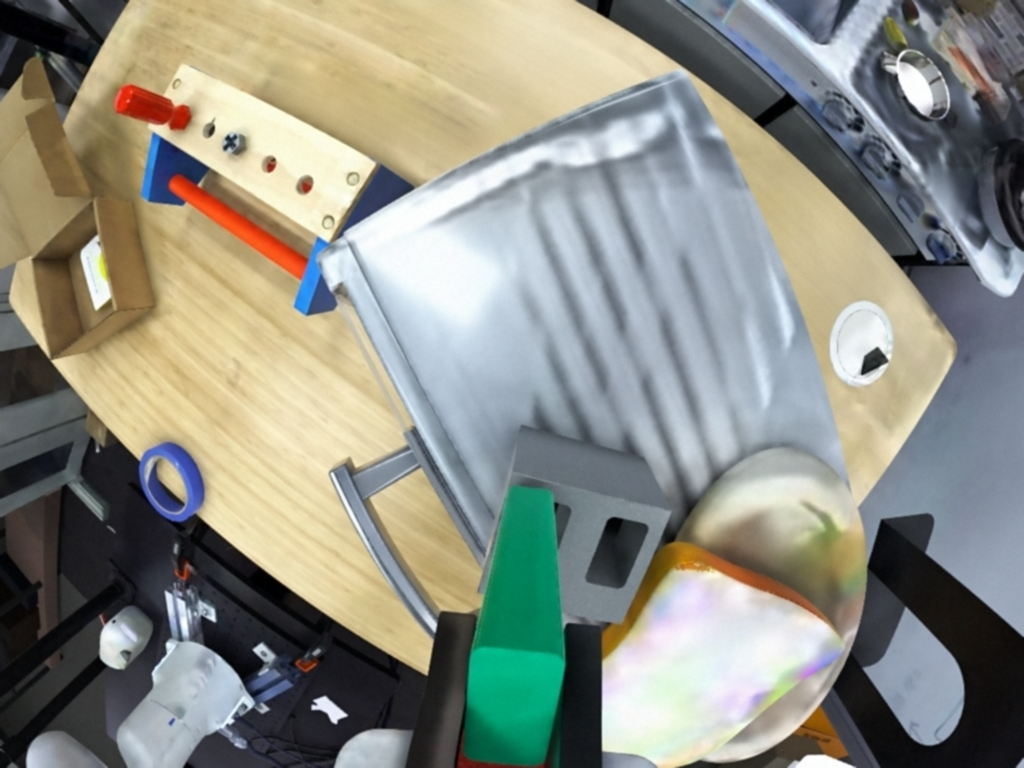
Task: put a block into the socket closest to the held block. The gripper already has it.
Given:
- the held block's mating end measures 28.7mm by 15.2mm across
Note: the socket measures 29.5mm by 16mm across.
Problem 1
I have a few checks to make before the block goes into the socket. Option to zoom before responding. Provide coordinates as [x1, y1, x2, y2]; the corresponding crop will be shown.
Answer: [200, 208, 760, 768]
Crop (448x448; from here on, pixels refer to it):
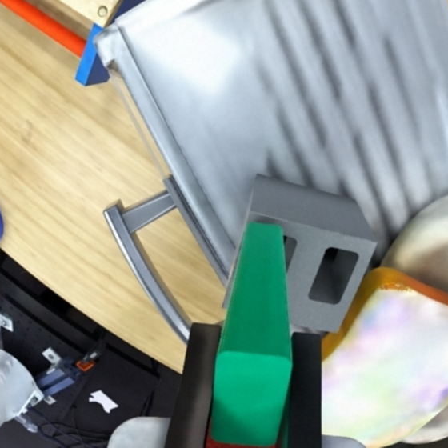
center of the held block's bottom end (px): x=261, y=255
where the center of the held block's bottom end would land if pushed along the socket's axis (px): x=261, y=246
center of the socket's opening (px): x=271, y=263
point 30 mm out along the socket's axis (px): x=270, y=301
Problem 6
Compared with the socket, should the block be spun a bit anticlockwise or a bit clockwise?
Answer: clockwise
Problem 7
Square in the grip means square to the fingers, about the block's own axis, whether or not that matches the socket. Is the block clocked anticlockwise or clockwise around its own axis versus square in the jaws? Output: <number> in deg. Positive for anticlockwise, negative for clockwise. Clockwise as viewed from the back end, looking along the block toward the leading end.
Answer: 1.0
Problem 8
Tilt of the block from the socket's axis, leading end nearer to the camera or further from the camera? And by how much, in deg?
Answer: 7.2° further
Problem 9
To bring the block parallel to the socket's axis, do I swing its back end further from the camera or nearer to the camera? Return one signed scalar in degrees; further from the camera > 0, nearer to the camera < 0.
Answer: 7.2
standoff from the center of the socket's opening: 8.0 mm
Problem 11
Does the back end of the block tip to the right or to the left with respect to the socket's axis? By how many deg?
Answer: 0.5° right
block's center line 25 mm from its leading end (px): x=259, y=280
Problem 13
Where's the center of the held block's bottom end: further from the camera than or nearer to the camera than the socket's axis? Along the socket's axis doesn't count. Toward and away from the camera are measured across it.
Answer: nearer
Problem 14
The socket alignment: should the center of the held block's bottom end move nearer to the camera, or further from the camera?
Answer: further
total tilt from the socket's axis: 7.2°
